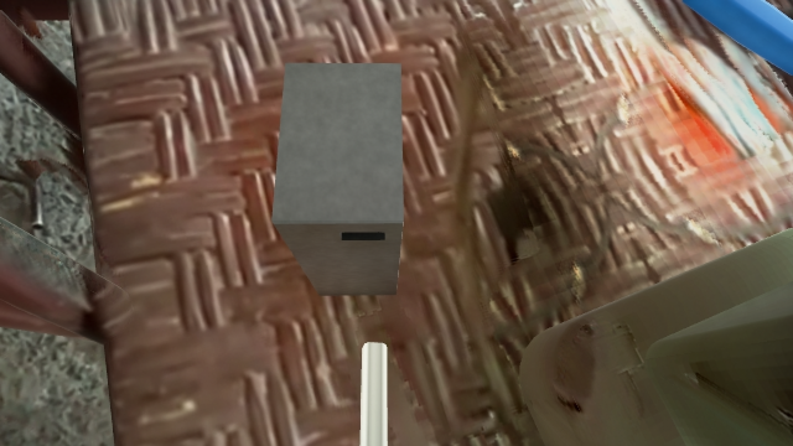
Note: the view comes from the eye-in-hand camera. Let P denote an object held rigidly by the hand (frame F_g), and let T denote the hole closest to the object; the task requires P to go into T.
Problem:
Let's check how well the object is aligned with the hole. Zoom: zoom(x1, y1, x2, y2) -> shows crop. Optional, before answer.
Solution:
zoom(220, 126, 540, 446)
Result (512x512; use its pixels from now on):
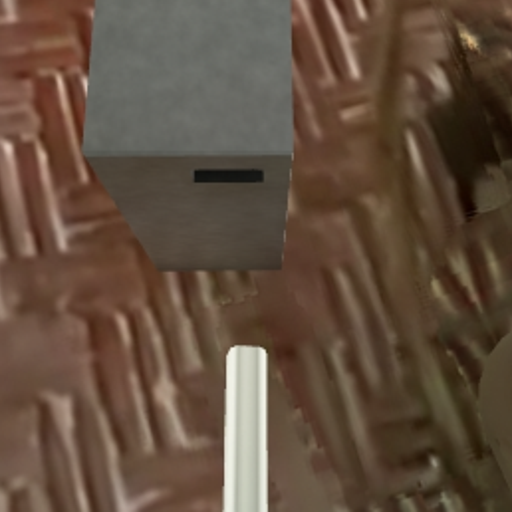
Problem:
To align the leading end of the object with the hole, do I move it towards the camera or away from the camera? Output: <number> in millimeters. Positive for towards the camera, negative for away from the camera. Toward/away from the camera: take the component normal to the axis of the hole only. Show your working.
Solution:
Leading end at (246, 348), hole at (227, 176)
Gap along the axis ≈ 25.3 mm
Pushed straight in, it lands at (247, 187)
Its miss has a component of 11.5 px away from the camera
Scale that way ≈ 2.02 px/mm
Offset = 11.5 / 2.02 = 5.7 mm
=> +5.7
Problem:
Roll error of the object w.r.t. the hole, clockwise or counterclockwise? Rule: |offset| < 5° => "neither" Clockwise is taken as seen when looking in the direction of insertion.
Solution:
Clockwise
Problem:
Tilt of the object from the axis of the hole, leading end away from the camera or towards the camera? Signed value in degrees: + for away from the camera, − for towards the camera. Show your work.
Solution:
If it were straight, the object would be seen about 84° from end-on
It's seen about 75° from end-on
Its back end leans 84 - 75 = 9° towards the camera, so its leading end points away from the camera
=> +9
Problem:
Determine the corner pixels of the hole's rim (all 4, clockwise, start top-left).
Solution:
(190, 169), (263, 169), (263, 182), (193, 182)
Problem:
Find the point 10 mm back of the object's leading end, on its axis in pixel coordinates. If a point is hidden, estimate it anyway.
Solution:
(245, 418)
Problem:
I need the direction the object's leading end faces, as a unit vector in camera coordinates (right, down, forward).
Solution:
[-0.01, -0.87, 0.49]
